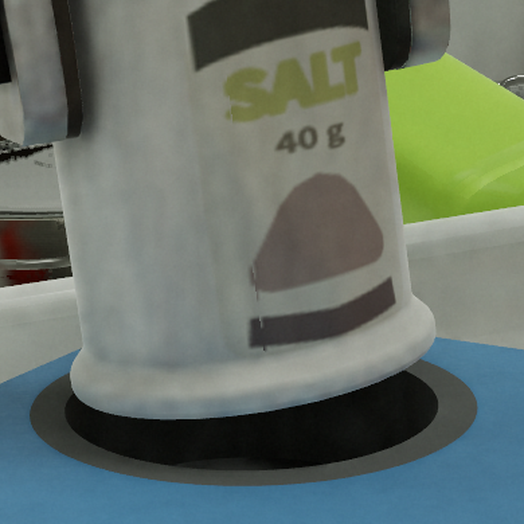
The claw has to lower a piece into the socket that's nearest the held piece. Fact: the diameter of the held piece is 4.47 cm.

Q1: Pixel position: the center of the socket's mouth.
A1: (246, 401)
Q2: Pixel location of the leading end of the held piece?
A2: (249, 363)
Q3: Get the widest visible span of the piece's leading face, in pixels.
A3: 367 px
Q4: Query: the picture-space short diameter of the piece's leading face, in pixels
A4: 96 px
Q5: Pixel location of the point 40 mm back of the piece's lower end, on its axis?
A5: (204, 34)
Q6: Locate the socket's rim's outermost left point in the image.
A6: (65, 405)
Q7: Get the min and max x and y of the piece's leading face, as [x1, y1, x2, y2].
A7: [73, 313, 436, 423]
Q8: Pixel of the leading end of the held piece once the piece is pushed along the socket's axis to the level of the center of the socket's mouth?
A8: (249, 403)
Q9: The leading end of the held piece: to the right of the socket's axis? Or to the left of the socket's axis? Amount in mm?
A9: 0 mm
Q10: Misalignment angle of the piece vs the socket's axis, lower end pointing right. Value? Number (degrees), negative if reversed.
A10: 7
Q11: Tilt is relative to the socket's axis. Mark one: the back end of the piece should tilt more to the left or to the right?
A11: right
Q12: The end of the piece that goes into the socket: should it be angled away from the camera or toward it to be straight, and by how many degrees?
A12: Away from the camera, 3°
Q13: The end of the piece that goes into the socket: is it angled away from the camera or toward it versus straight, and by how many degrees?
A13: Toward the camera, 3°
